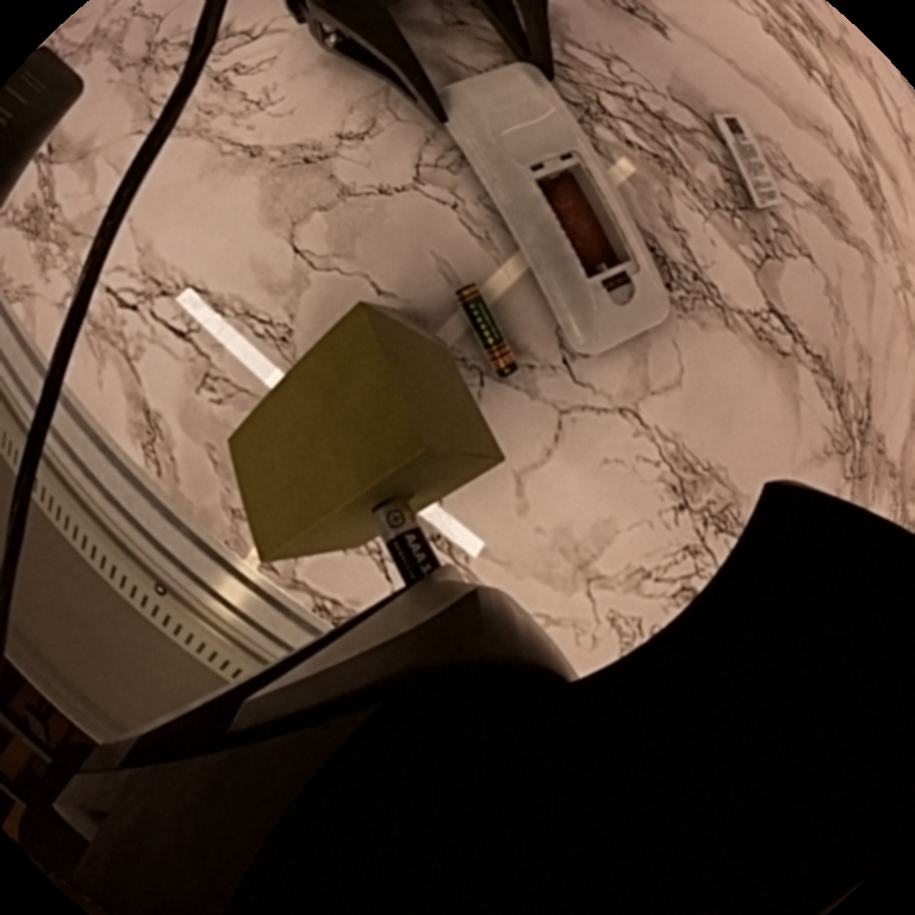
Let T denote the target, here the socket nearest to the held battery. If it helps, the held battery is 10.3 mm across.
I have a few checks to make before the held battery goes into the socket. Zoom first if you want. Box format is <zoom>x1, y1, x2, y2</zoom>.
<zoom>280, 440, 460, 620</zoom>
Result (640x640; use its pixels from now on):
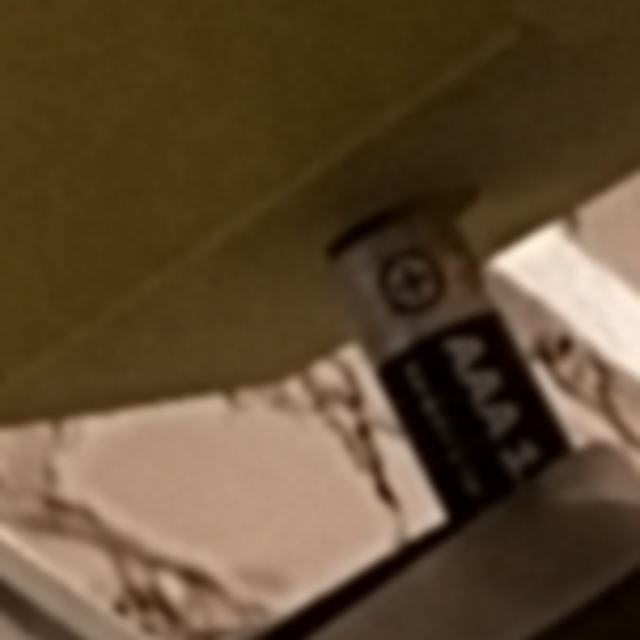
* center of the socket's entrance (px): (403, 224)
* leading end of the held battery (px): (383, 234)
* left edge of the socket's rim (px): (326, 257)
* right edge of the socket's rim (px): (481, 192)
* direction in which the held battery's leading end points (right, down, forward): [-0.48, -0.82, 0.32]
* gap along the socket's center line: 2.4 mm
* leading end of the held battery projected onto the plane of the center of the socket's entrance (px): (371, 204)
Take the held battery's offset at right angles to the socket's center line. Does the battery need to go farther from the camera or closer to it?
Farther from the camera, by 9.2 mm.
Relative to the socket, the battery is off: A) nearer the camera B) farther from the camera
A
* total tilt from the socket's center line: 4.8°
